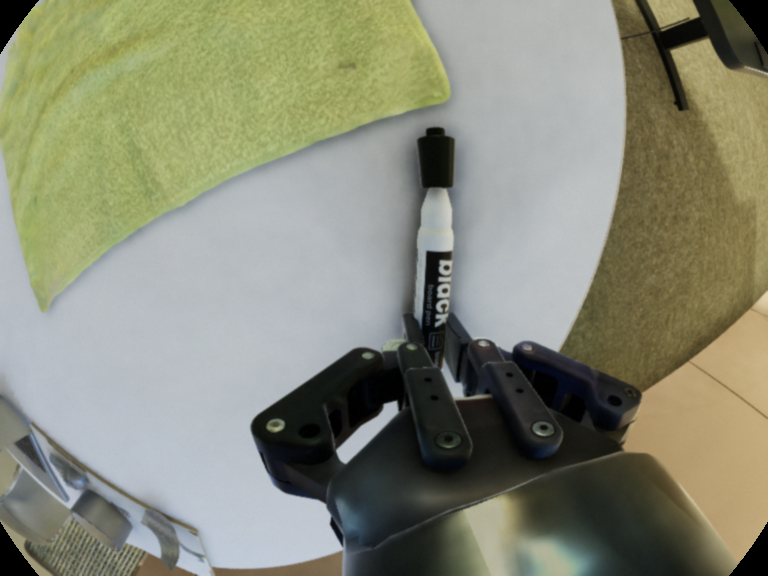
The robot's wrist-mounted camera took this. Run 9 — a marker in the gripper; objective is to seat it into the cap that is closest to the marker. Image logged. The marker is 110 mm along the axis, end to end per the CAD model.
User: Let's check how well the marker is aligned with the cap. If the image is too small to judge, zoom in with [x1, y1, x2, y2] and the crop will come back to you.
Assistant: [370, 180, 510, 320]
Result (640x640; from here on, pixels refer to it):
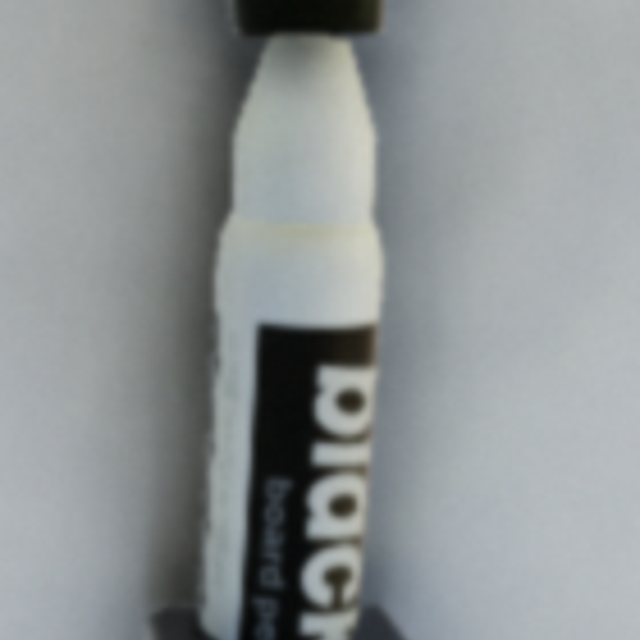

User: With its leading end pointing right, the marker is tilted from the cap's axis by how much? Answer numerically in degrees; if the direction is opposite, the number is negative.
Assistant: 3

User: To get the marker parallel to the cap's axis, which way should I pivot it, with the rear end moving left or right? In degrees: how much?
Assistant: 3 degrees right
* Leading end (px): x=309, y=38
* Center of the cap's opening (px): x=308, y=30
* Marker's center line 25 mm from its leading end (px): x=298, y=278
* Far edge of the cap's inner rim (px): x=308, y=32
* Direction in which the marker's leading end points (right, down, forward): [0.02, -0.95, -0.30]
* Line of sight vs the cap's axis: 88 degrees
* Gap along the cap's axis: 0.8 mm
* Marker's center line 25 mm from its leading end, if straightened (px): x=313, y=279
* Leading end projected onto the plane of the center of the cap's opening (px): x=308, y=30
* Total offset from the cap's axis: 0.1 mm
